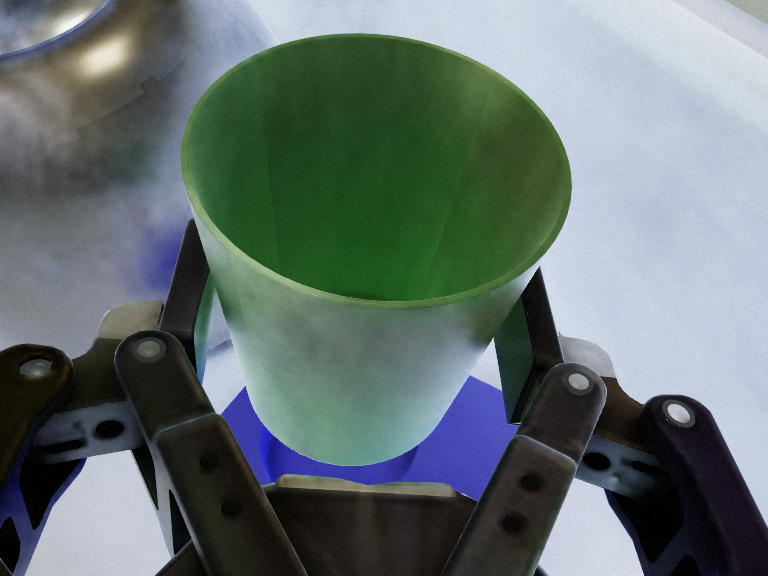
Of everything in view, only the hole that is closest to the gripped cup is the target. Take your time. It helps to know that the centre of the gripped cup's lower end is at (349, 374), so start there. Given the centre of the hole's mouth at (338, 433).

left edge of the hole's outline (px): (261, 463)
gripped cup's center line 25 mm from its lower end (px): (356, 323)
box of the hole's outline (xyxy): [259, 364, 419, 512]
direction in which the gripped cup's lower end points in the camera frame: [-0.11, 0.61, 0.78]
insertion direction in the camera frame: [0.14, 0.62, 0.77]
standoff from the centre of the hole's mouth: 0.077 m
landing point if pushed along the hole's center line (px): (388, 490)
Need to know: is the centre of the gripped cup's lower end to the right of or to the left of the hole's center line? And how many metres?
0.010 m right
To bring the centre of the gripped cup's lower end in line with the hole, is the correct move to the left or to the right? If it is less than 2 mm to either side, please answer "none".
left
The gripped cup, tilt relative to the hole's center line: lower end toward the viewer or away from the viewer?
away
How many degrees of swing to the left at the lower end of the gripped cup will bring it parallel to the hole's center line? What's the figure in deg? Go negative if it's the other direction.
-13
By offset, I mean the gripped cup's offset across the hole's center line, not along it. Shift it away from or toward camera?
Away
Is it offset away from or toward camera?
Toward
